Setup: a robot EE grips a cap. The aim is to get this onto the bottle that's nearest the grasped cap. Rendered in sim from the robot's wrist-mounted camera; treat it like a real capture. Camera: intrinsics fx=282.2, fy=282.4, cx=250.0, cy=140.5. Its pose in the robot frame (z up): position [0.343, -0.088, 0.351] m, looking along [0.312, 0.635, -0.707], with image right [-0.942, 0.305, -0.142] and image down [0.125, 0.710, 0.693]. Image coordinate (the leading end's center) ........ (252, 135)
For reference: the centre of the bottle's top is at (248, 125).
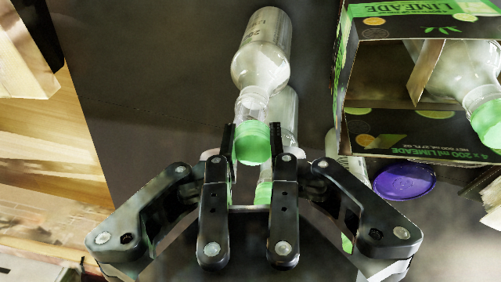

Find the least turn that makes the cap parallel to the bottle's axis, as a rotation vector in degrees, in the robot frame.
[-5, 9, 0]
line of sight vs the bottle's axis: 42°
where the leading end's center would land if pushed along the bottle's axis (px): (253, 131)
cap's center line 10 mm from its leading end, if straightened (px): (250, 145)

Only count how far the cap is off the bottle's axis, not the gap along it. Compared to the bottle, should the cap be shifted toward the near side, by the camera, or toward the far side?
Toward the near side, 4.7 mm.

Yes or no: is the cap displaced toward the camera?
No

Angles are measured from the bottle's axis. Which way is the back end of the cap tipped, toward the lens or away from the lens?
Toward the lens
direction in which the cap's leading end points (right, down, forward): [0.01, -0.60, 0.80]
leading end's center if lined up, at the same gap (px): (247, 128)

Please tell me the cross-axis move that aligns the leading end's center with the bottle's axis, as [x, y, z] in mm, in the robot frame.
[1.9, -6.3, 0.0]

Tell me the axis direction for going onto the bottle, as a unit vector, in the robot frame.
[0.00, 0.00, -1.00]

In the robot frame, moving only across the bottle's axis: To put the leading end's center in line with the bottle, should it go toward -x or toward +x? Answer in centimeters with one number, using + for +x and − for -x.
0.19
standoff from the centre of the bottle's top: 0.36 cm
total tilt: 11°
